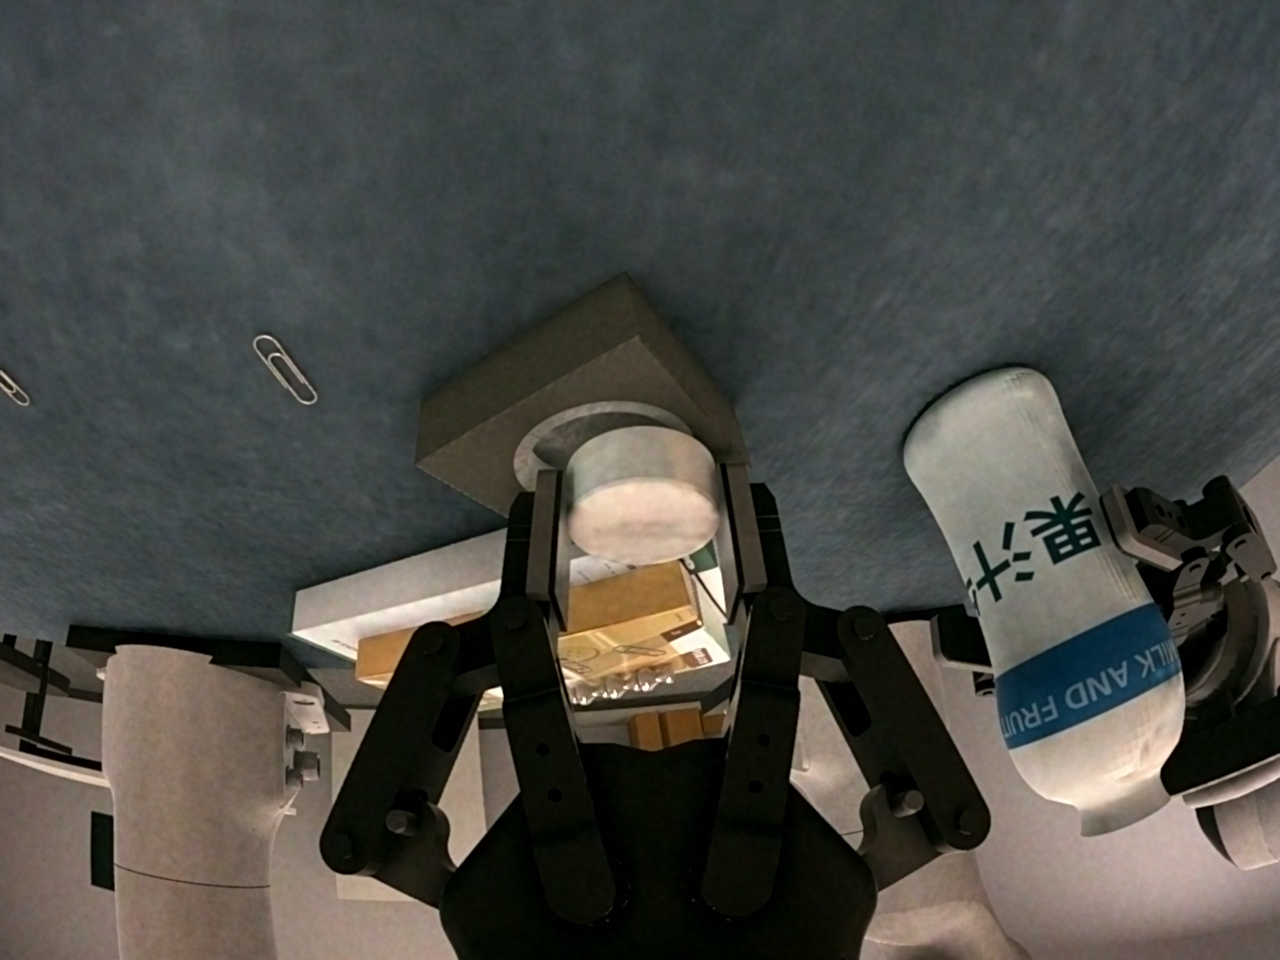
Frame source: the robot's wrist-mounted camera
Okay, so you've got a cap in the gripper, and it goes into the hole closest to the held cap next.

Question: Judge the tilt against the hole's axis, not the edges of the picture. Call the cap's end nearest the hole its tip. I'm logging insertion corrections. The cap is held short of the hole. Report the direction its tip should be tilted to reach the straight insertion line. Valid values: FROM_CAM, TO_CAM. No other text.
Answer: TO_CAM

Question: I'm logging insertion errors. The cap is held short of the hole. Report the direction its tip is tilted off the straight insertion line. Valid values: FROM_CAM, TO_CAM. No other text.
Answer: FROM_CAM

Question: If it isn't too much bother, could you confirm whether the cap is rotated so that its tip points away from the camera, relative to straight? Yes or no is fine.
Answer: Yes

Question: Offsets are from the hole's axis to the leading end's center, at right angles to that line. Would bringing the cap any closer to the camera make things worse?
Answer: No

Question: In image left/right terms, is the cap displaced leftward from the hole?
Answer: No

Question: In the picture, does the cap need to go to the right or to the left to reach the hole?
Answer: It needs to go to the left.

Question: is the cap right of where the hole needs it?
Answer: yes

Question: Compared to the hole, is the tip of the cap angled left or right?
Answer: Right.

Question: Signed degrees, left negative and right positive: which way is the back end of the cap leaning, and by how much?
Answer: -6°
